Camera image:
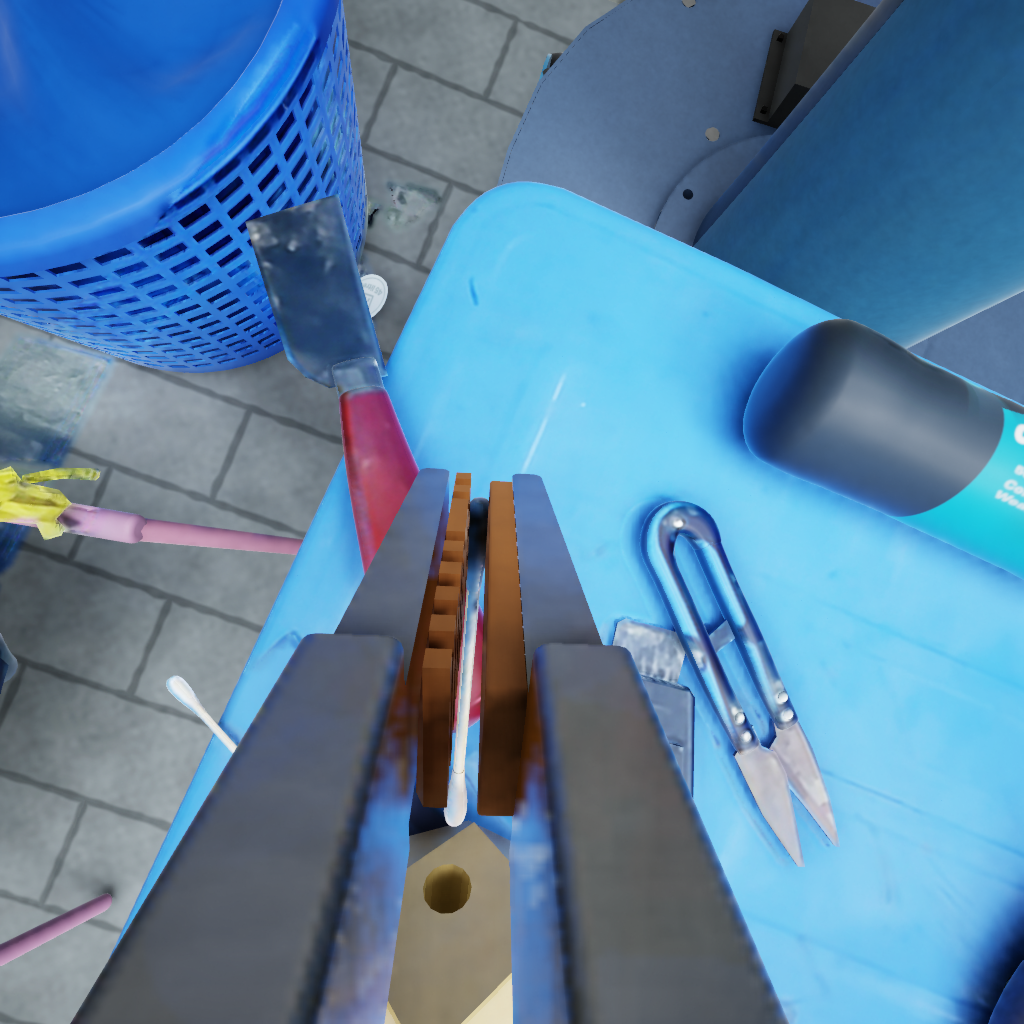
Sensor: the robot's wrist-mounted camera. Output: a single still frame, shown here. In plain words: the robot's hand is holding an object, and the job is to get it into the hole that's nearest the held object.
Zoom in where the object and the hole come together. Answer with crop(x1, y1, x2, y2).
crop(300, 660, 600, 960)
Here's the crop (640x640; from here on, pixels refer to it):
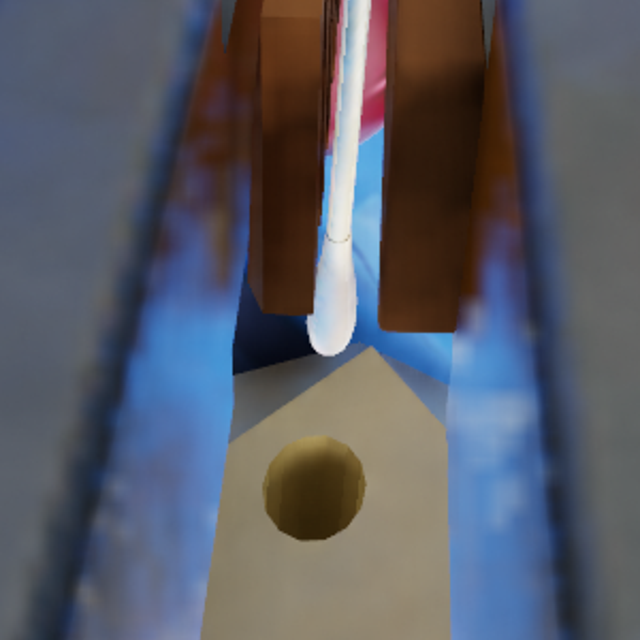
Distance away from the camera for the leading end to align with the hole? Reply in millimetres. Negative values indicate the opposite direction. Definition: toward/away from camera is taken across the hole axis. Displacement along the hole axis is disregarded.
1.7
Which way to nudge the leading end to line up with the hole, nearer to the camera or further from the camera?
Further
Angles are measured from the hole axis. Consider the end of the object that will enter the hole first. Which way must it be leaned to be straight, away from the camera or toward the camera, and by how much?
Toward the camera, 7°
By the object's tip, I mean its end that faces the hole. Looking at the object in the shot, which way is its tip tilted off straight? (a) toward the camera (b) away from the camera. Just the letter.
b
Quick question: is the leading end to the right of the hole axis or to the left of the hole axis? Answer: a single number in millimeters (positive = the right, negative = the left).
0.2
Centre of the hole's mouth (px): [314, 486]
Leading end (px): [329, 343]
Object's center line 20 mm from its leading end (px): [341, 190]
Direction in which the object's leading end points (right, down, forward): [-0.10, 0.91, 0.41]
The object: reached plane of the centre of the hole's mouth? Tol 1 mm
No
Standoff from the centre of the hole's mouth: 20.5 mm
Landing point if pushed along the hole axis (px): [315, 503]
